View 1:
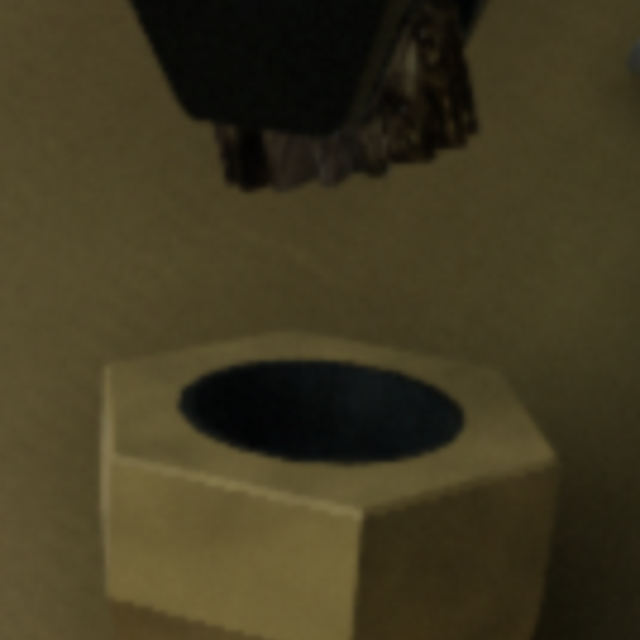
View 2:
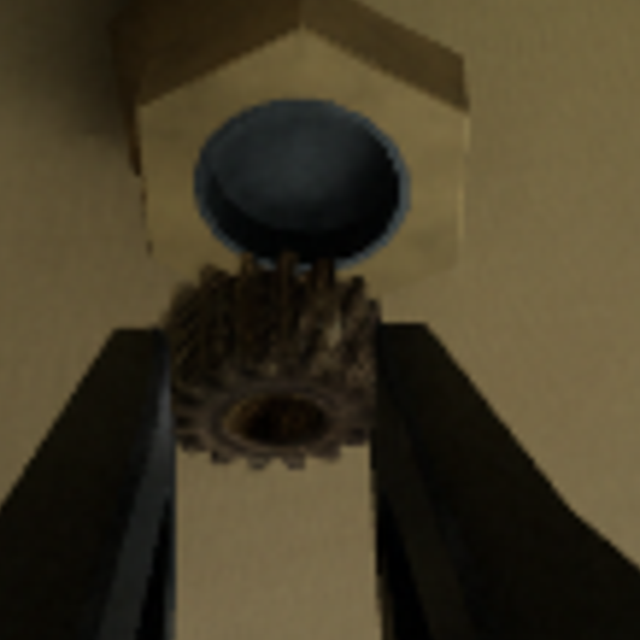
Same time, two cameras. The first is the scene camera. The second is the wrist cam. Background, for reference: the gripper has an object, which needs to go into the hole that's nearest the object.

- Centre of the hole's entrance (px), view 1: x=322, y=408
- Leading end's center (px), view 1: x=352, y=153
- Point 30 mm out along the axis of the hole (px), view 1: x=345, y=46
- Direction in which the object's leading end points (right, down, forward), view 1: [0.23, 0.93, 0.30]
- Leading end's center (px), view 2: x=270, y=317
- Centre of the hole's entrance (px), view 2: x=301, y=190
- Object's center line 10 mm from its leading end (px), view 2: x=272, y=411
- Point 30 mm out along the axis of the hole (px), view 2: x=283, y=388
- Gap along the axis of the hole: 21 mm
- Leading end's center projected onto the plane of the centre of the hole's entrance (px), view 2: x=285, y=186
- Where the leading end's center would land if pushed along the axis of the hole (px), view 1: x=335, y=402
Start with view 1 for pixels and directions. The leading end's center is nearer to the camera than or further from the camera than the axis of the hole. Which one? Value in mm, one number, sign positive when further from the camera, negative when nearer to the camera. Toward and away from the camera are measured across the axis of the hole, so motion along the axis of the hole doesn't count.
2
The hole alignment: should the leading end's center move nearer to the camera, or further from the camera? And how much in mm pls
2 mm nearer
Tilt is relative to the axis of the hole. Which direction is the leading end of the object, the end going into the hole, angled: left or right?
right
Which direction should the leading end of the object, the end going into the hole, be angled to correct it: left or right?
left
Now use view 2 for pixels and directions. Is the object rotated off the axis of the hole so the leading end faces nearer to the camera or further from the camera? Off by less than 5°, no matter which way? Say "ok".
Nearer
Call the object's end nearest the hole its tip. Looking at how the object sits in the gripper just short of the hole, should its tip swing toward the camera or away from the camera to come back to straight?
Its tip should swing 14° away from the camera.
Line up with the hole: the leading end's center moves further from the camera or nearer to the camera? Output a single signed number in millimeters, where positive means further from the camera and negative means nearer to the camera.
0
